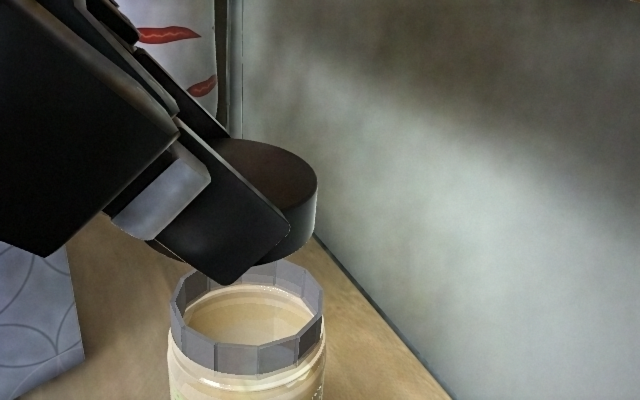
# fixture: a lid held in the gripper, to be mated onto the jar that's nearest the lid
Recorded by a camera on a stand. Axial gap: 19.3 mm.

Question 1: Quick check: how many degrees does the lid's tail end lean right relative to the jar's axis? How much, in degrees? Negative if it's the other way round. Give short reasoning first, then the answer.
Bottom at (227, 217)
10 mm back along its center line: (228, 185)
If it were straight, that would be at (227, 185)
The difference has a component of 1.1 px right
At about 3.75 px/mm, that's 1.1 / 3.75 = 0.3 mm
Its tail end leans asin(0.3 / 10) = 2° that way, so its bottom points left
So: 2

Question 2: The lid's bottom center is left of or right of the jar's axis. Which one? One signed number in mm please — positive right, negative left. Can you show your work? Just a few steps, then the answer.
Bottom at (227, 217), jar at (249, 295)
Gap along the axis ≈ 19.3 mm
Pushed straight on, it lands at (227, 273)
Its miss has a component of 21.7 px left
Scale that way ≈ 3.51 px/mm
Offset = 21.7 / 3.51 = 6.2 mm
So: -6.2

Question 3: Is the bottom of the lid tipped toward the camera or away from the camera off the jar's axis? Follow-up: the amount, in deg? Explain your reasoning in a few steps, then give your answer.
If it were straight, the lid would be seen about 60° from end-on
It's seen about 59° from end-on
Its tail end leans 60 - 59 = 1° toward the camera, so its bottom points away from the camera
So: 1° away

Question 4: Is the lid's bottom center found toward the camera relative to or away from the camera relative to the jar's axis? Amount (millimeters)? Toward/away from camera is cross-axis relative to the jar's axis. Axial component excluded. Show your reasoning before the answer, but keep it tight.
Bottom at (227, 217), jar at (249, 295)
Gap along the axis ≈ 19.3 mm
Pushed straight on, it lands at (227, 273)
Its miss has a component of 22.0 px away from the camera
Scale that way ≈ 2.11 px/mm
Offset = 22.0 / 2.11 = 10.4 mm
So: 10.4 mm away
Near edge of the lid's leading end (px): (225, 269)
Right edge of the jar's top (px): (324, 294)
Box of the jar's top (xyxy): [171, 254, 323, 348]
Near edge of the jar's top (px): (250, 349)
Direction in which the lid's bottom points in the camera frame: [-0.11, 0.88, 0.47]
